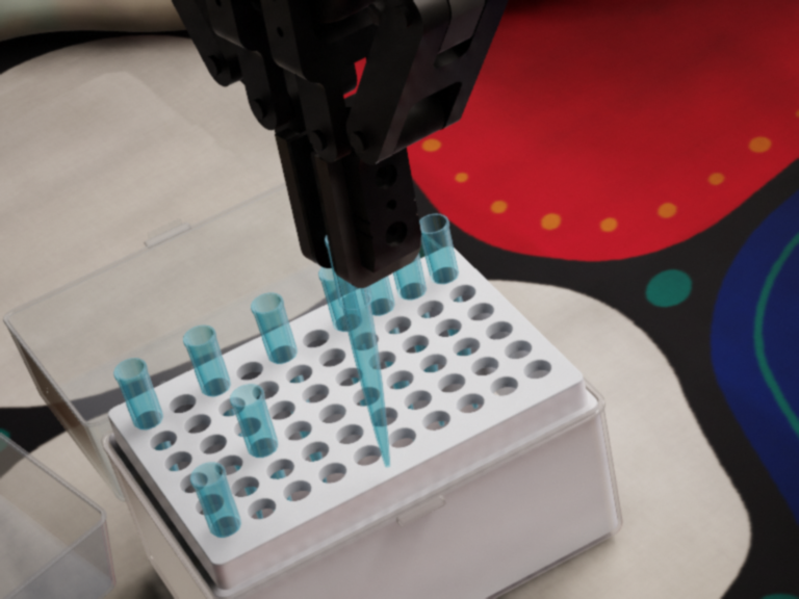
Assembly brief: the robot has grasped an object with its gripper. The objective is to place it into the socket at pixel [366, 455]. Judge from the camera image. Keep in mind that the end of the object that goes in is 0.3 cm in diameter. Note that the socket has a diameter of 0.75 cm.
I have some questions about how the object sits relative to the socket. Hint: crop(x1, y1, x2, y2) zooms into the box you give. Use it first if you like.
crop(340, 370, 510, 540)
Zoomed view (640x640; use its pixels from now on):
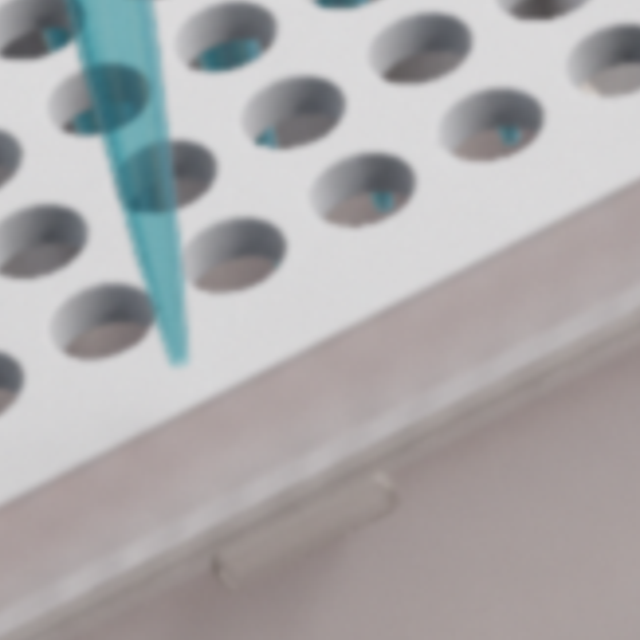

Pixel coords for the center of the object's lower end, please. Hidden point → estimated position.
x=179, y=361

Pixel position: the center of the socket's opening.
x=101, y=320

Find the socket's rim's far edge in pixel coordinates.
x=91, y=285

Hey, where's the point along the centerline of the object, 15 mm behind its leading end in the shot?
x=145, y=187

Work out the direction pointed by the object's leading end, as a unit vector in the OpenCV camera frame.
[0.15, 0.83, 0.54]

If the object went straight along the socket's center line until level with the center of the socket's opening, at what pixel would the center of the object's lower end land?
x=189, y=398

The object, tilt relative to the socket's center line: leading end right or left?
Left

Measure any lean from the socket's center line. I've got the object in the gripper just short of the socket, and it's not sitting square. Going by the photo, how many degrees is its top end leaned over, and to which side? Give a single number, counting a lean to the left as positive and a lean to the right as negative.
-3°

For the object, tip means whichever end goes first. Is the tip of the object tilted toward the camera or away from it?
toward

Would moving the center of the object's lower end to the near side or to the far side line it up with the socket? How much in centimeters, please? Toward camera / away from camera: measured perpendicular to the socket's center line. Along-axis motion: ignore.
1.0 cm to the far side

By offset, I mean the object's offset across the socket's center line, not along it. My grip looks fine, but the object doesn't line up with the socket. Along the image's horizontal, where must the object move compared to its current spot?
To the left of it.
